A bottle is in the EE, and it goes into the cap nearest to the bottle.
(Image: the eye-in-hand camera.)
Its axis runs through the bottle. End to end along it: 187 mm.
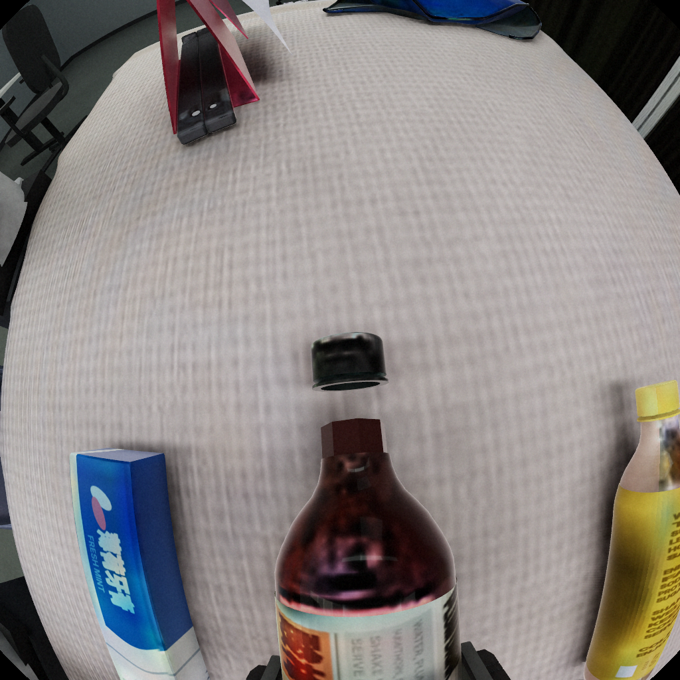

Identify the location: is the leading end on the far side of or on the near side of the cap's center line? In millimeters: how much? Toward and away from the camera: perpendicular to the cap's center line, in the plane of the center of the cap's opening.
Can't tell exactly from this view: somewhere between 7.0 mm to the near side and 7.0 mm to the far side. I'd look again from closer, or from another side.
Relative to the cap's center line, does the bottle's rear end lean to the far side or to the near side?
near side
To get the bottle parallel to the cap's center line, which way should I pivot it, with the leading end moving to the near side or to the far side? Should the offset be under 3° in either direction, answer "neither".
near side
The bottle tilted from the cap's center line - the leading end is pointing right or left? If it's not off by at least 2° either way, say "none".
none
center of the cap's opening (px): (350, 386)
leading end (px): (353, 425)
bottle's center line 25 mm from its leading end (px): (358, 492)
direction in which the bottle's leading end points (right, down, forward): [-0.07, -0.87, 0.48]
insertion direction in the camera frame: [-0.09, -0.96, 0.26]
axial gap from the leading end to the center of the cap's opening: 15.2 mm
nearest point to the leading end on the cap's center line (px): (354, 425)
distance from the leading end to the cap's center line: 1.8 mm
